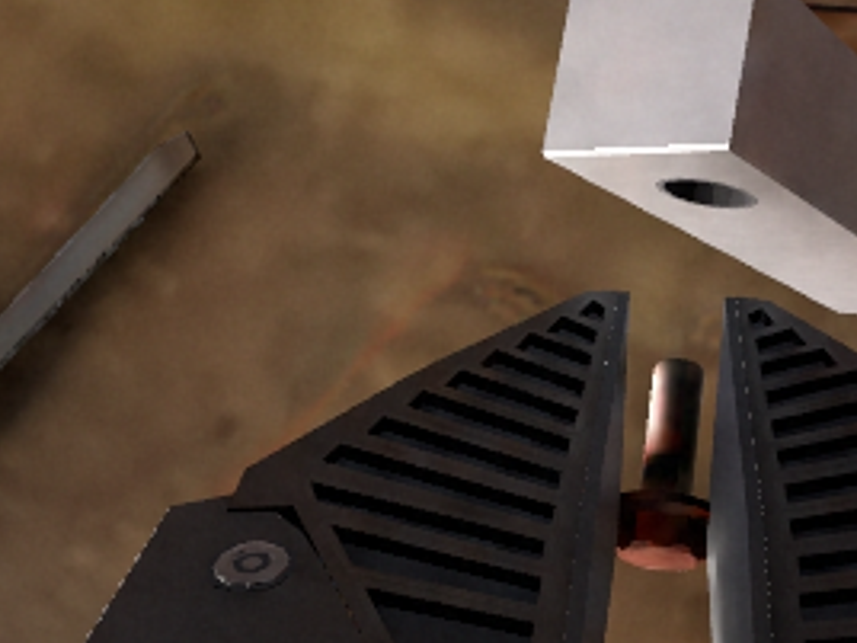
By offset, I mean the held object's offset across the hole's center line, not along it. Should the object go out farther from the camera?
No
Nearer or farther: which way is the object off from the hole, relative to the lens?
Farther
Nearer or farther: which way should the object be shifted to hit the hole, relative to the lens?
Nearer
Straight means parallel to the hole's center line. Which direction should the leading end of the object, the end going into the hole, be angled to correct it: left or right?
right
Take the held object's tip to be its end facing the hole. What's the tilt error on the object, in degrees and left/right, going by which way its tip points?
4° left
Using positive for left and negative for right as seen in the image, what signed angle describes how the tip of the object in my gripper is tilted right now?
4°
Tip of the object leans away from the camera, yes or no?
Yes
